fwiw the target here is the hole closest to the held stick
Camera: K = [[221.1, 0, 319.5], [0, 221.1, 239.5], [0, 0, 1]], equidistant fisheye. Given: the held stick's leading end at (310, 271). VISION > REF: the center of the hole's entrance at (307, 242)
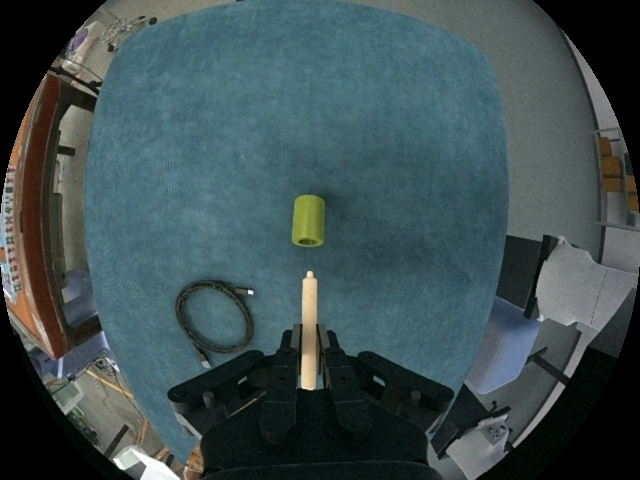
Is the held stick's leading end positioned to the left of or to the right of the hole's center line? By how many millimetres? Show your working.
Leading end at (310, 271), hole at (307, 242)
Gap along the axis ≈ 25.6 mm
Pushed straight in, it lands at (311, 240)
Its miss has a component of 3.7 px right
Scale that way ≈ 1.22 px/mm
Offset = 3.7 / 1.22 = 3.0 mm
Answer: right, 3.0 mm
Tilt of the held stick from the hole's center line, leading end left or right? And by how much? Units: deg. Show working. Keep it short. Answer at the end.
Leading end at (310, 271)
50 mm back along its center line: (309, 336)
If it were straight, that would be at (307, 336)
The difference has a component of 1.1 px right
At about 1.34 px/mm, that's 1.1 / 1.34 = 0.8 mm
Its rear end leans asin(0.8 / 50) = 1° that way, so its leading end points left
Answer: left, 1°
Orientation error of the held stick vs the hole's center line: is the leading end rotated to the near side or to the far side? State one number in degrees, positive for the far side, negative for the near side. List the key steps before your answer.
If it were straight, the held stick would be seen about 79° from end-on
It's seen about 80° from end-on
Its rear end leans 80 - 79 = 1° to the far side, so its leading end points to the near side
Answer: -1
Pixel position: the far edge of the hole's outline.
(307, 244)
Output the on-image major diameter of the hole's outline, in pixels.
19 px
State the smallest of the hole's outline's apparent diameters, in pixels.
6 px
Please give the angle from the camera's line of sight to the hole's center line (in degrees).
72°
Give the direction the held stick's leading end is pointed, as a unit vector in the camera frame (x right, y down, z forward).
[0.01, -0.95, 0.32]
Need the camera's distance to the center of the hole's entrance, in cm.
18.4 cm
